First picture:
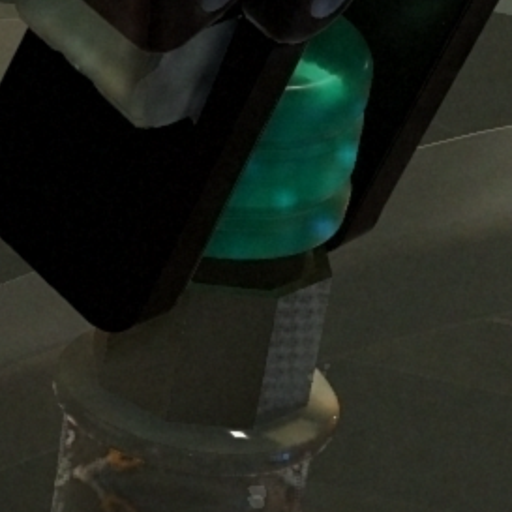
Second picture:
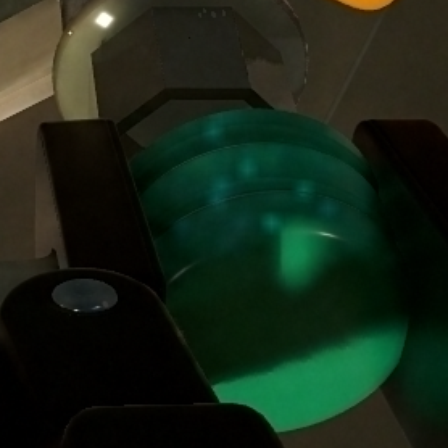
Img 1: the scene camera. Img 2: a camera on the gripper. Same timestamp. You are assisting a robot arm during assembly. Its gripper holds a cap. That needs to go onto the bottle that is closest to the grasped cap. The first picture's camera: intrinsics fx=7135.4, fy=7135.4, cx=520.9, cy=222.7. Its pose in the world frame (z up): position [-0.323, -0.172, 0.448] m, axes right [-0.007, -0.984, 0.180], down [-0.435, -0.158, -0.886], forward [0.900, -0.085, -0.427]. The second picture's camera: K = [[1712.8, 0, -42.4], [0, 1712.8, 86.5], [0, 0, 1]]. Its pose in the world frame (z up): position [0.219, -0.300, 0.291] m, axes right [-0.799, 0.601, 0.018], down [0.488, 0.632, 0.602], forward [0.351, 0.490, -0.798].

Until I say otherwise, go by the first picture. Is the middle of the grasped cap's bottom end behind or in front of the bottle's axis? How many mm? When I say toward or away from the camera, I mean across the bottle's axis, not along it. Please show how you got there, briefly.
The first picture: leading end at (203, 193), bottle at (223, 245)
The second picture: leading end at (239, 214), bottle at (198, 168)
Let g be the gap along the axis, d the offset away from the first picture's camera, and s the offset to the right in the first picture
s ≈ -2.6 mm
In the first picture it looks 4.2 mm out along the axis: 0.9 g + 0.44 d = 4.2
In the second picture it looks 2.9 mm across the axis (right is positive): -0.94 d - 0.35 s = 2.9
Solving: g = 5.7 mm, d = -2.1 mm
Final answer: in front, 2.1 mm

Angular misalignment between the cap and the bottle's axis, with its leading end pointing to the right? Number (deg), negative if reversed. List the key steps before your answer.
Leading end at (203, 193)
10 mm back along its center line: (223, 96)
If it were straight, that would be at (221, 95)
The difference has a component of 2.2 px to the right
At about 11.13 px/mm, that's 2.2 / 11.13 = 0.2 mm
Its back end leans asin(0.2 / 10) = 1° that way, so its leading end points to the left
Final answer: -1
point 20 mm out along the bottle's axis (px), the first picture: (259, 48)
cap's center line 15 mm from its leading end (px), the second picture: (265, 325)
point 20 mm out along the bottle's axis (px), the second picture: (228, 314)
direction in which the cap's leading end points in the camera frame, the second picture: [-0.02, -0.58, 0.81]
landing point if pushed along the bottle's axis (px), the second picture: (231, 175)
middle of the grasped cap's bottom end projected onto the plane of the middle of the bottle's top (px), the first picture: (193, 249)

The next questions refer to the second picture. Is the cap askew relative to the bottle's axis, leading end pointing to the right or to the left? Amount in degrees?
0°

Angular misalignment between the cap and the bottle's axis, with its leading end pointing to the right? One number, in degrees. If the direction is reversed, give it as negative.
0
